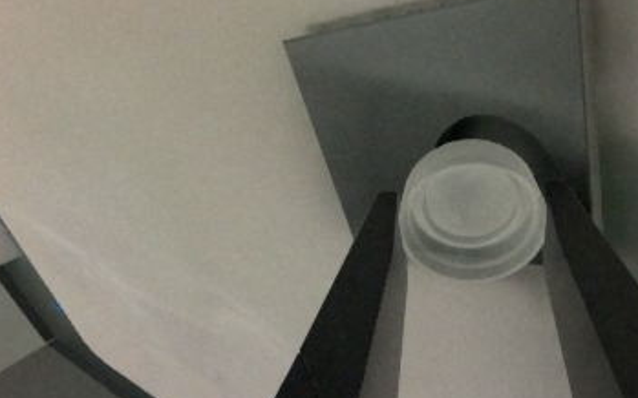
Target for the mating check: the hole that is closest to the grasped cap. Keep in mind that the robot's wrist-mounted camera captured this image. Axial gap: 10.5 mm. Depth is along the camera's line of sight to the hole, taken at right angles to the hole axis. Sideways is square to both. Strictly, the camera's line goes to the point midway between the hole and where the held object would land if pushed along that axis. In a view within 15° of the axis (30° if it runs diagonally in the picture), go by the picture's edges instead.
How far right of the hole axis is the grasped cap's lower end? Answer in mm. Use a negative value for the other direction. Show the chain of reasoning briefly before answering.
Leading end at [469, 197], hole at [490, 179]
Gap along the axis ≈ 10.5 mm
Pushed straight in, it lands at [488, 177]
Its miss has a component of 2.7 px left
Scale that way ≈ 4.12 px/mm
Offset = 2.7 / 4.12 = 0.7 mm
So: -0.7
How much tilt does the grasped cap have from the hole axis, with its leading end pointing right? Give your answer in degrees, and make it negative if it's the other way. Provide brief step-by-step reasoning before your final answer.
Leading end at [469, 197]
10 mm back along its center line: [472, 224]
If it were straight, that would be at [449, 220]
The difference has a component of 19.8 px right
At about 4.88 px/mm, that's 19.8 / 4.88 = 4.1 mm
Its tail end leans asin(4.1 / 10) = 24° that way, so its leading end points left
So: -24
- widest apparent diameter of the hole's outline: 134 px
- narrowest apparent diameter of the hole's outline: 110 px
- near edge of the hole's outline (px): [531, 133]
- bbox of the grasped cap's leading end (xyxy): [404, 138, 535, 248]
